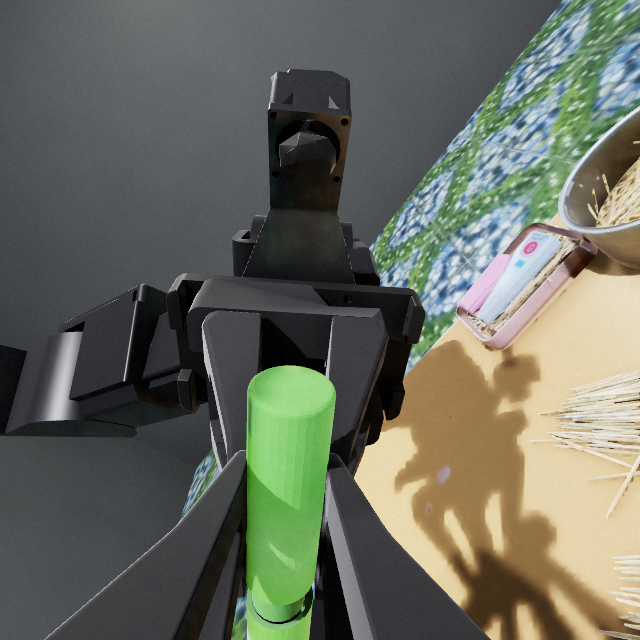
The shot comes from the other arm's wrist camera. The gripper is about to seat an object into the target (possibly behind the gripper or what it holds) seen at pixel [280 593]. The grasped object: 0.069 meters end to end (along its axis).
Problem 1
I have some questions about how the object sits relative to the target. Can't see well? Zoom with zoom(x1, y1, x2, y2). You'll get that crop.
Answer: zoom(170, 380, 430, 640)
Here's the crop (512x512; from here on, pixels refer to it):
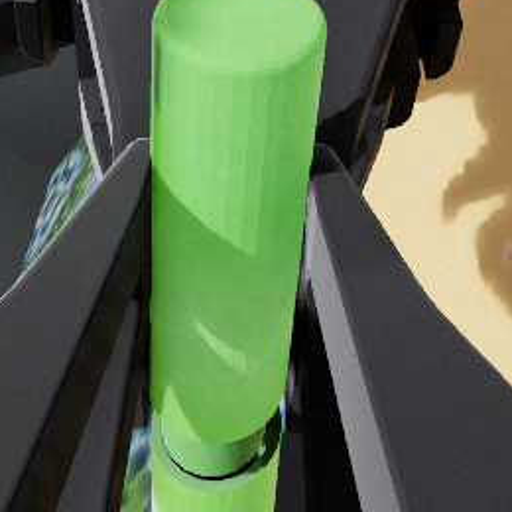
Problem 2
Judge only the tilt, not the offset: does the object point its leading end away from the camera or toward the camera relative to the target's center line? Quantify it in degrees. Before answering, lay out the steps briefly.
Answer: Leading end at (213, 421)
50 mm back along its center line: (232, 145)
If it were straight, that would be at (225, 150)
The difference has a component of 5.2 px away from the camera
At about 6.13 px/mm, that's 5.2 / 6.13 = 0.8 mm
Its rear end leans asin(0.8 / 50) = 1° that way, so its leading end points toward the camera
Final answer: toward, 1°
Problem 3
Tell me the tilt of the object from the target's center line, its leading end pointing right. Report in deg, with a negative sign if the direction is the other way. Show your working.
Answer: Leading end at (213, 421)
50 mm back along its center line: (232, 145)
If it were straight, that would be at (225, 150)
The difference has a component of 6.6 px right
At about 8.58 px/mm, that's 6.6 / 8.58 = 0.8 mm
Its rear end leans asin(0.8 / 50) = 1° that way, so its leading end points left
Final answer: -1
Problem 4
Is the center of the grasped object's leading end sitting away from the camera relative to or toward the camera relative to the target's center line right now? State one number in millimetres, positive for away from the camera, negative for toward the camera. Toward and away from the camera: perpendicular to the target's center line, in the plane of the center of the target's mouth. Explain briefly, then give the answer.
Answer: Leading end at (213, 421), target at (216, 420)
Gap along the axis ≈ 2.8 mm
Pushed straight in, it lands at (213, 433)
Its miss has a component of 12.9 px toward the camera
Scale that way ≈ 7.12 px/mm
Offset = 12.9 / 7.12 = 1.8 mm
Final answer: -1.8
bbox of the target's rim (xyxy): [160, 368, 271, 480]
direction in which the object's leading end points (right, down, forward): [-0.08, 0.91, 0.40]
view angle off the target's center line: 32°
